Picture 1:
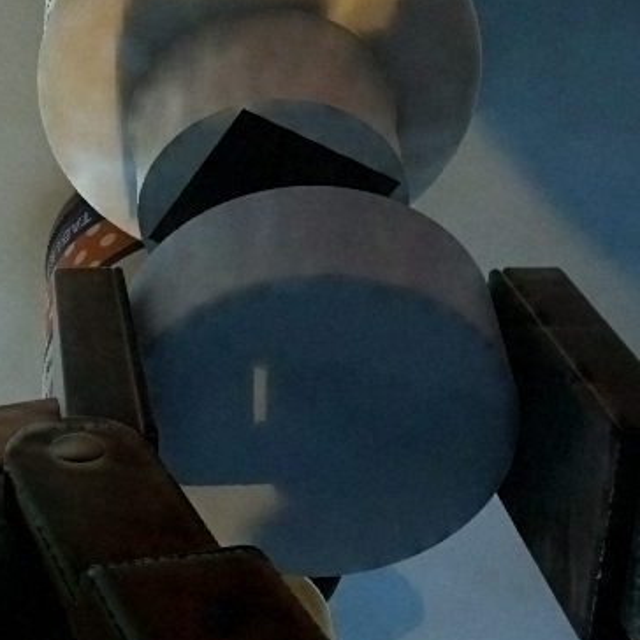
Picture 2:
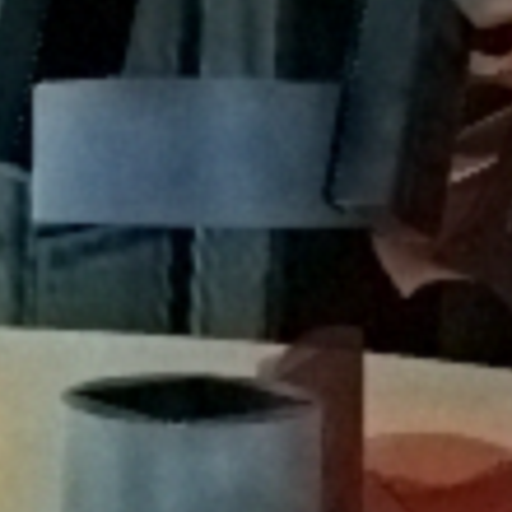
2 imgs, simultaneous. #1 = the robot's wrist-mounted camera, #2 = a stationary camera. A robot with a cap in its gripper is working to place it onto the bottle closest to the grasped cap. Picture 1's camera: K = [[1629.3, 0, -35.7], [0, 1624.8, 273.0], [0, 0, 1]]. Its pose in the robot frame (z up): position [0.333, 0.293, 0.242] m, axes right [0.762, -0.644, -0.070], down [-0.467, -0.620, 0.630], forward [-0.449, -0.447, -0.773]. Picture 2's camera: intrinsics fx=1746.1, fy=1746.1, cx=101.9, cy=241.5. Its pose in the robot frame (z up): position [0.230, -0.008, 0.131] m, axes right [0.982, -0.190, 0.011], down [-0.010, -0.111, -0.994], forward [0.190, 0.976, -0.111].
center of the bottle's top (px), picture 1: (271, 211)
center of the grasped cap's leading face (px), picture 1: (303, 342)
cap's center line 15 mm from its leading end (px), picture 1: (312, 434)
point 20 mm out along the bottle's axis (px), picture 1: (286, 324)
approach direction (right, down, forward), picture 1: [0.07, -0.63, 0.77]
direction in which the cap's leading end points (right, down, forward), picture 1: [0.10, -0.58, 0.81]
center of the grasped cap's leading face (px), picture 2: (202, 221)
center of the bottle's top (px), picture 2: (190, 397)
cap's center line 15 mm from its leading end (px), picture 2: (204, 92)
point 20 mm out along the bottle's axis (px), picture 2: (193, 230)
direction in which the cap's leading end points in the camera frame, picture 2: [-0.01, 1.00, 0.04]
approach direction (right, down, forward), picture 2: [-0.01, 0.99, 0.11]
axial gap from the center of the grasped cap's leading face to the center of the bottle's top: 21 mm
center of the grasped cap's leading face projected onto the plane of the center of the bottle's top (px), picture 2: (199, 401)
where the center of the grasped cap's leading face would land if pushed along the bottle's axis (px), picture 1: (286, 222)

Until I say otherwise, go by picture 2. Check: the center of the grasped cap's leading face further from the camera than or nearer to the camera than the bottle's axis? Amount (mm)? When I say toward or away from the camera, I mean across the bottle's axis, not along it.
nearer, 2 mm

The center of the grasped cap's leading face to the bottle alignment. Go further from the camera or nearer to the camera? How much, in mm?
further, 2 mm

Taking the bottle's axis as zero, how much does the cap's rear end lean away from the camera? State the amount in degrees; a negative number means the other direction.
4

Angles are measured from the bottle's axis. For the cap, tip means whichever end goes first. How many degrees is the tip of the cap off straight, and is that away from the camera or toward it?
4°, toward the camera

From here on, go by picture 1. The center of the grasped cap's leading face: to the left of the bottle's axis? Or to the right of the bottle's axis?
right

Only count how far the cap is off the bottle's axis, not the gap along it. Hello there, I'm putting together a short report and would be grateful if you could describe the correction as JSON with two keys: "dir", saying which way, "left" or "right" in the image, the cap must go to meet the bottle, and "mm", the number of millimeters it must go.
{"dir": "left", "mm": 1}
